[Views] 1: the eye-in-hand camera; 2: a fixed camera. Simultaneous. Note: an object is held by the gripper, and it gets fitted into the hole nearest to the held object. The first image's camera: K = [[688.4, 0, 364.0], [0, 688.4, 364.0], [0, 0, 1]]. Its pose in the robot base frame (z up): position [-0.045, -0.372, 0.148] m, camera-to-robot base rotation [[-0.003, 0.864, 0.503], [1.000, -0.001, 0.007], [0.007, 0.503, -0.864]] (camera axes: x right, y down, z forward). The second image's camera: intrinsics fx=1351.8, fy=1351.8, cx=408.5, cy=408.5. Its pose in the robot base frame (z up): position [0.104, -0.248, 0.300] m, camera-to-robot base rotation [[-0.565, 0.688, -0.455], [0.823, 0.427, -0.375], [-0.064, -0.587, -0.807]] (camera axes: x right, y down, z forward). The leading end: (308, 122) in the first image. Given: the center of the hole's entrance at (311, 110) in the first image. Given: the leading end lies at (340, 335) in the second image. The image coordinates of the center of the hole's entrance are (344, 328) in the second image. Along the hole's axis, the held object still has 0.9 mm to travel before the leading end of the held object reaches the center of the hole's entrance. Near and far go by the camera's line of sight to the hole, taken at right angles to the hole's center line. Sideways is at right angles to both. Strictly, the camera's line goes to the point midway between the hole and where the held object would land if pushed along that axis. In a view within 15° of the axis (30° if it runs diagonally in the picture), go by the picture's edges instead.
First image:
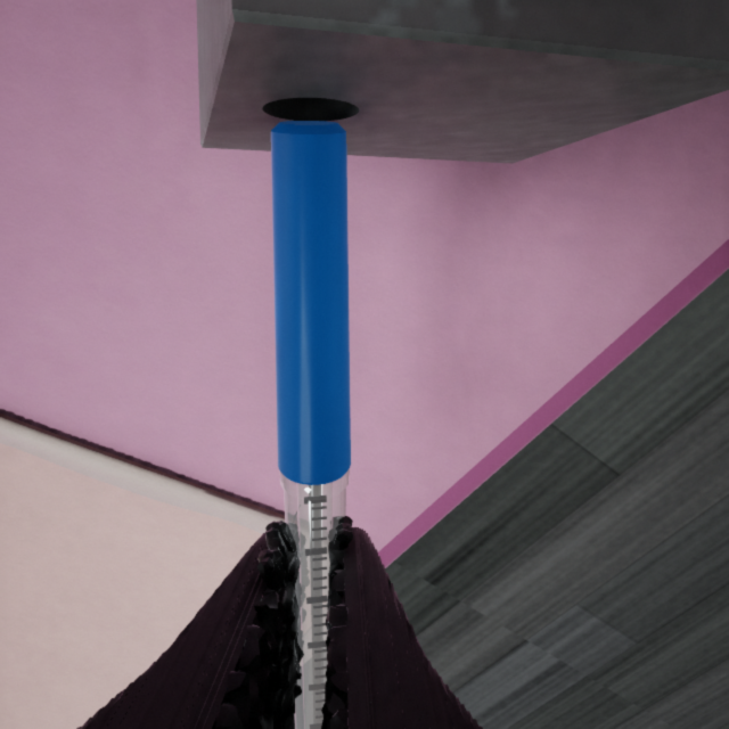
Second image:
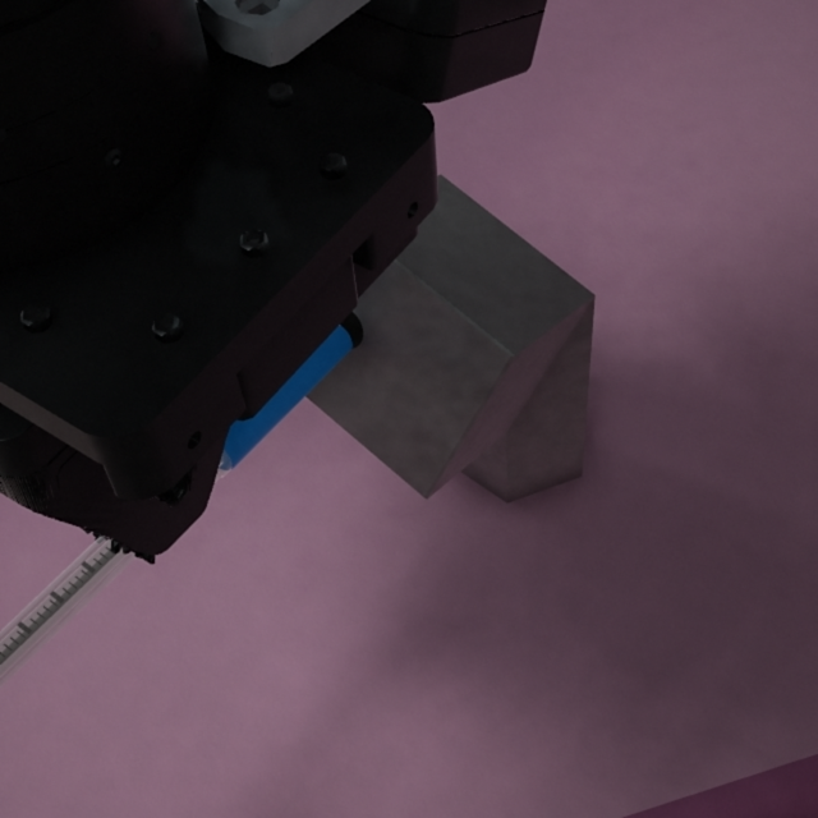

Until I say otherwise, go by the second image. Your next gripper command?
Tilt the object's rear end 10° up in the image and 13° towards the camera, pivoting on its leading end. Shift the object 0.7 mm up in the image and 1.4 mm towards the camera. Then push it straight in.
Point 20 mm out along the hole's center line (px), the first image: (312, 310)
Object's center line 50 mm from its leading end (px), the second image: (185, 482)
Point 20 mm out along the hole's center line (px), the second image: (288, 362)
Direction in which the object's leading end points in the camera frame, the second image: [0.58, -0.61, 0.54]
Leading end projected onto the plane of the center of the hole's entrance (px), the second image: (342, 333)
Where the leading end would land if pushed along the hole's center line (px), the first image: (308, 114)
